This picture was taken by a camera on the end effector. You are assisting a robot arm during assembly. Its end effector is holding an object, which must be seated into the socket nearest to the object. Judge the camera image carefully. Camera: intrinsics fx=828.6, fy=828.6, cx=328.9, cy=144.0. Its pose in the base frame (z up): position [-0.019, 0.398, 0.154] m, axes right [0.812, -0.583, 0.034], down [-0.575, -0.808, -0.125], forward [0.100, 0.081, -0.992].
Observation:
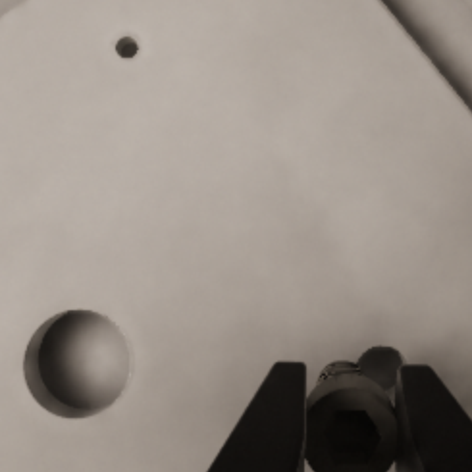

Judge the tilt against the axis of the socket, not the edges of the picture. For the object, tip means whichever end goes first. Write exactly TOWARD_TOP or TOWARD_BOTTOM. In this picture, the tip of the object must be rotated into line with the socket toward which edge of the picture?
TOWARD_BOTTOM
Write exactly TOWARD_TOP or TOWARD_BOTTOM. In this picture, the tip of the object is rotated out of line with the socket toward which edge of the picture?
TOWARD_TOP
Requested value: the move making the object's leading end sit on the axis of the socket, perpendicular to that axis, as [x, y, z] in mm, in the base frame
[6.4, -3.0, 0.0]
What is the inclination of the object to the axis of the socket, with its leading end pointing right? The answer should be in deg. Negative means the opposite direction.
+0.4
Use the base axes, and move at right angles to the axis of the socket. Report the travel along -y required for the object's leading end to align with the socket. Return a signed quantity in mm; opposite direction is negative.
+3
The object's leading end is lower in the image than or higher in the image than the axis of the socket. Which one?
lower
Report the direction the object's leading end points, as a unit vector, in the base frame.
[0.05, 0.05, -1.00]
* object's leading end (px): [341, 385]
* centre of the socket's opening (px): [382, 373]
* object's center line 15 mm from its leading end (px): [346, 409]
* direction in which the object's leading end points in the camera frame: [-0.03, 0.05, 1.00]
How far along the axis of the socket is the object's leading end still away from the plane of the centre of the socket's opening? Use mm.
Can't tell exactly from nearly end-on: probably 0 to 7 mm. A side view would help.
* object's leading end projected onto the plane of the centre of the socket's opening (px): [340, 382]
